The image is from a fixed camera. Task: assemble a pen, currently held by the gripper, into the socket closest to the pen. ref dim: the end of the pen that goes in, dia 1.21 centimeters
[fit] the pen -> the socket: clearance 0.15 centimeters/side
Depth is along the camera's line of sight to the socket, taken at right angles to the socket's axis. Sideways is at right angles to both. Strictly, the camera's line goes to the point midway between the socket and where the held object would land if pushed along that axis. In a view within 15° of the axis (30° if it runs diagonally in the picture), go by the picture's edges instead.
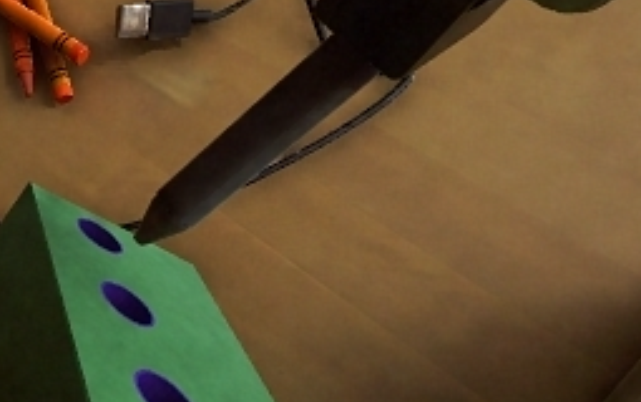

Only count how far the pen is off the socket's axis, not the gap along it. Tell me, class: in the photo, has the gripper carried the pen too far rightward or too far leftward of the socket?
It has carried it too far leftward.
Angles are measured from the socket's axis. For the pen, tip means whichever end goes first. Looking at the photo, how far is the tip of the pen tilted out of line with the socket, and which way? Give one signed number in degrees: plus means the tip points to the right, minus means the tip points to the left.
-8°
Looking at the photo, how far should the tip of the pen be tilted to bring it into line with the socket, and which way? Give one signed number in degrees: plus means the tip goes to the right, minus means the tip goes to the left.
8°
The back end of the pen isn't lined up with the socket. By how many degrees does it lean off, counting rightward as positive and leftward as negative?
+8°
